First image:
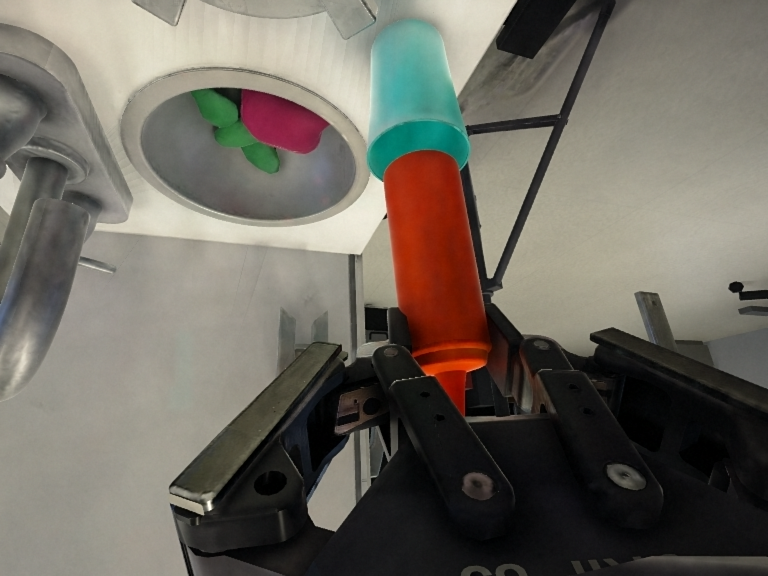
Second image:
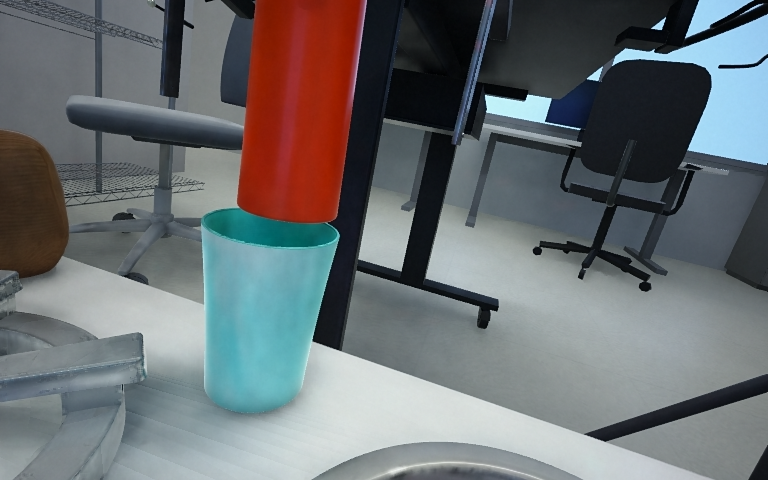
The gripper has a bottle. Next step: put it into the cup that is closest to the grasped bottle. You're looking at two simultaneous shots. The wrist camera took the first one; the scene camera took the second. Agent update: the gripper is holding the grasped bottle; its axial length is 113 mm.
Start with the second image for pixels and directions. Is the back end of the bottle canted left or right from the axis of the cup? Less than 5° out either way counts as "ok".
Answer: ok

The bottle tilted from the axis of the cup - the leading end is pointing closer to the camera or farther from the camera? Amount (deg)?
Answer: 2° closer

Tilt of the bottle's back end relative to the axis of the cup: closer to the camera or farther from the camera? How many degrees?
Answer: 2° farther
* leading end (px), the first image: [420, 174]
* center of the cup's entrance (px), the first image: [418, 158]
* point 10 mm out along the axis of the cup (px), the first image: [420, 176]
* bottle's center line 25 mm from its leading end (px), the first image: [427, 219]
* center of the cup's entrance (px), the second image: [274, 225]
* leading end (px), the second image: [288, 211]
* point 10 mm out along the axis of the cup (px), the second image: [277, 198]
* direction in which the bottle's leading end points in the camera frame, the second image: [-0.18, 0.95, 0.24]
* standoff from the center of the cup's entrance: 6 mm
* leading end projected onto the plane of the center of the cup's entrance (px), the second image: [286, 226]
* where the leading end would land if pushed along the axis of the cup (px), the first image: [419, 163]
